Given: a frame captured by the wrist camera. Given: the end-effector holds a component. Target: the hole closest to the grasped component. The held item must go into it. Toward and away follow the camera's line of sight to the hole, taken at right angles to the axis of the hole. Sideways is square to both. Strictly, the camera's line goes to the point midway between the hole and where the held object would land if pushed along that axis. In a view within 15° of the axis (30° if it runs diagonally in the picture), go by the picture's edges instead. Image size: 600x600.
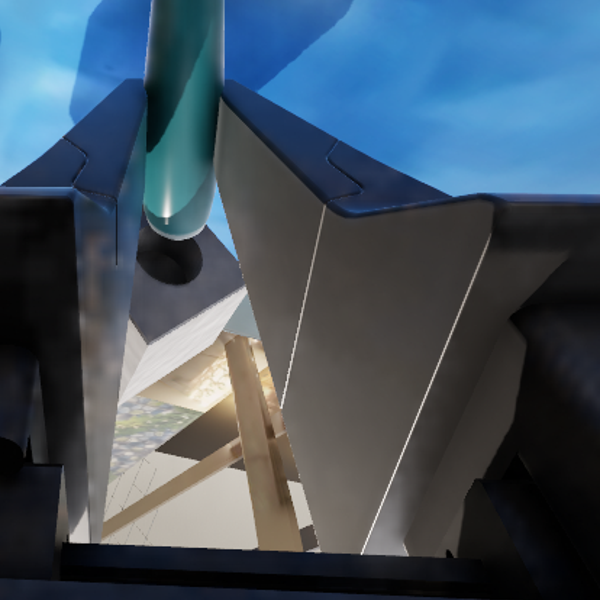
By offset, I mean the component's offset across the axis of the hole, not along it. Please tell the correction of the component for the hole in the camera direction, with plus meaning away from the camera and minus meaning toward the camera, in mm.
+1 mm
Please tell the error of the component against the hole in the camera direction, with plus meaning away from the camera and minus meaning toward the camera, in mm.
-1 mm
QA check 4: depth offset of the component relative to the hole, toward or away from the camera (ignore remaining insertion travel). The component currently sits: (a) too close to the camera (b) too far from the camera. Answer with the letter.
a
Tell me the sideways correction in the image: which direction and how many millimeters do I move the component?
Right, 1 mm
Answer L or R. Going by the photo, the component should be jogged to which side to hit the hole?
R
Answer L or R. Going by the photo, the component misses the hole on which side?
L
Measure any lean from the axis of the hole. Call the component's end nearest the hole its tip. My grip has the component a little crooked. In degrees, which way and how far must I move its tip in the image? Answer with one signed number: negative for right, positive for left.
13.7°
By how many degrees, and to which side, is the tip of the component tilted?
13.7° to the right
